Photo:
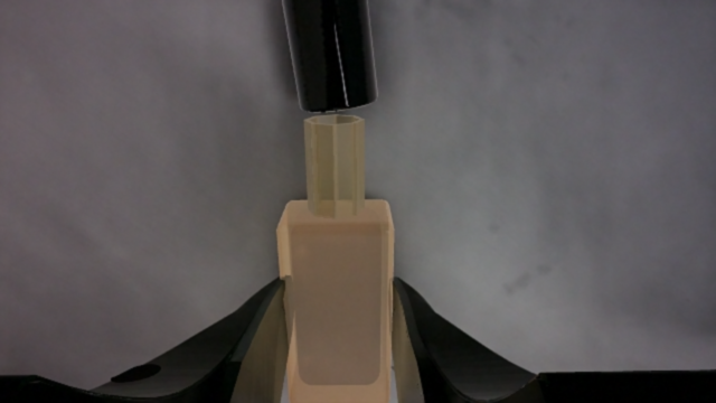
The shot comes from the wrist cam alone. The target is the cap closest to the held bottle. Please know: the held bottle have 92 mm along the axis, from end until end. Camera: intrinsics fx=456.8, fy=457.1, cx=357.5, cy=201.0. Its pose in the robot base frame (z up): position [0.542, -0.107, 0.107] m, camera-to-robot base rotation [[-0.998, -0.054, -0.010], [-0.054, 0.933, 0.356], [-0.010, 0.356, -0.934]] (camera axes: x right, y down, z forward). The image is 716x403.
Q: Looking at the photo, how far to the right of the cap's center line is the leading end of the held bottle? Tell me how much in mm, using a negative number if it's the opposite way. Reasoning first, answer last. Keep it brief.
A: Leading end at (334, 119), cap at (339, 105)
Gap along the axis ≈ 3.7 mm
Pushed straight in, it lands at (332, 106)
Its miss has a component of 7.3 px left
Scale that way ≈ 3.65 px/mm
Offset = 7.3 / 3.65 = 2.0 mm
Final answer: -2.0
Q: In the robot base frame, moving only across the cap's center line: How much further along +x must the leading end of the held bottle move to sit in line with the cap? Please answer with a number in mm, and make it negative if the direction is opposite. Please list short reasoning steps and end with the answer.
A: Move right ≈ 2.0 mm, along [-0.98, -0.18, -0.08]
Move to the far side ≈ 0.3 mm, along [0.08, 0.01, -1.00]
x: 2.0 × -0.98 + 0.3 × 0.08 = -1.9 mm
Final answer: -1.9
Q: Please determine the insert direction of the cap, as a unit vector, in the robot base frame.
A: [0.18, -0.98, 0.00]
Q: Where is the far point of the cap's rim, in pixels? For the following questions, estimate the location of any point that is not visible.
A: (338, 100)
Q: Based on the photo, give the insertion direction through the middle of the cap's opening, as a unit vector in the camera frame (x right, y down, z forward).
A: [-0.13, -0.93, -0.35]
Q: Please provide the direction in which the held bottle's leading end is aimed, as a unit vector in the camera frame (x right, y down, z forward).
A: [-0.01, -0.94, -0.35]
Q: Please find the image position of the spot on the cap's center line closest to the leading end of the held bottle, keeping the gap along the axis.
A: (341, 118)
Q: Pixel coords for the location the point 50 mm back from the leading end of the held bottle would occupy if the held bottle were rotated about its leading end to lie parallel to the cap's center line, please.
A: (357, 277)
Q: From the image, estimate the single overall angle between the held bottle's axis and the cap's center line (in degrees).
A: 7°
